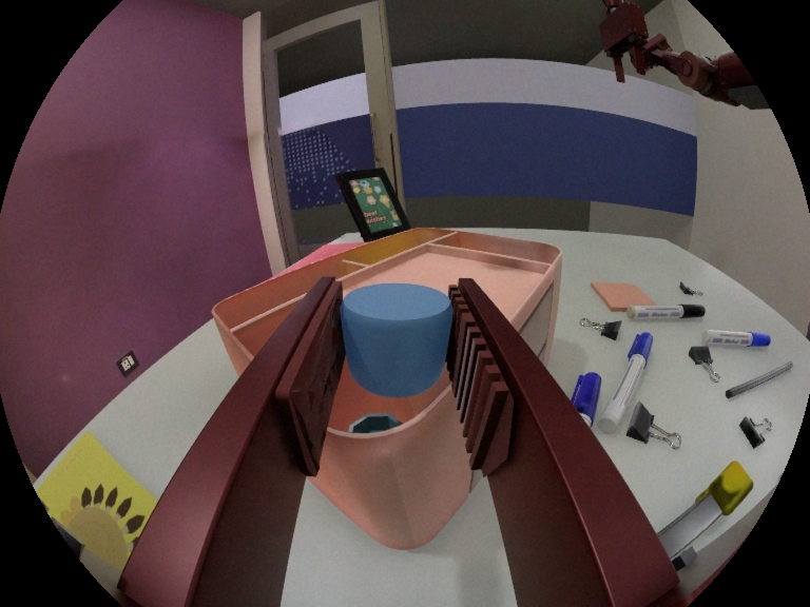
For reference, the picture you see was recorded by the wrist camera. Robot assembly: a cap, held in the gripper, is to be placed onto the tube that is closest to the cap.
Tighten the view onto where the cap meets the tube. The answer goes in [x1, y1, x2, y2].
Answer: [260, 250, 490, 480]
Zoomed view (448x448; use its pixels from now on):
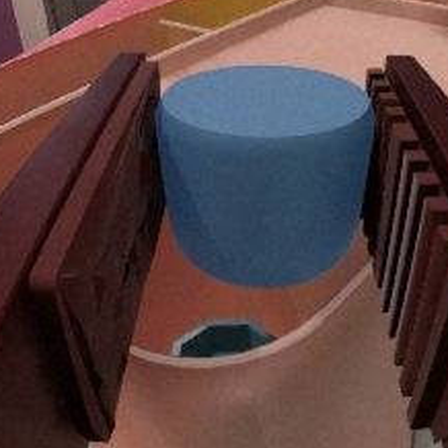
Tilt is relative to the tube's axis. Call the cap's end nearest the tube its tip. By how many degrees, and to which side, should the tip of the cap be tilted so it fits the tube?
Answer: 7° to the right
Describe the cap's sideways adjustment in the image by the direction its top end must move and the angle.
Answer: Left, 7°
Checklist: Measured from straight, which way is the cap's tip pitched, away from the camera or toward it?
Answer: The tip is pitched 4° toward the camera.
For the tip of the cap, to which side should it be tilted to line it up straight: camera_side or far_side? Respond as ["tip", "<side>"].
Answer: ["tip", "far_side"]
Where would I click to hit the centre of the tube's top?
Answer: (224, 360)
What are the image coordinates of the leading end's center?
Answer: (264, 235)
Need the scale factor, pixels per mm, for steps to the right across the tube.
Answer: 5.8
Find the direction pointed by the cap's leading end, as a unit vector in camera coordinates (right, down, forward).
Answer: [-0.02, 0.93, 0.35]
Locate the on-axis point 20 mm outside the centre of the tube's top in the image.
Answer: (204, 278)
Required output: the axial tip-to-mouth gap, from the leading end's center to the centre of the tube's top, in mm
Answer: 27
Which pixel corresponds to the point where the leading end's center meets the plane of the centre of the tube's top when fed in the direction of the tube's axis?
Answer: (281, 353)
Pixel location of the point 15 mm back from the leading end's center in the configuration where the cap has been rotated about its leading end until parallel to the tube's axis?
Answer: (251, 143)
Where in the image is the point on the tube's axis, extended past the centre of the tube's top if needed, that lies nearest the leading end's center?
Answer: (196, 243)
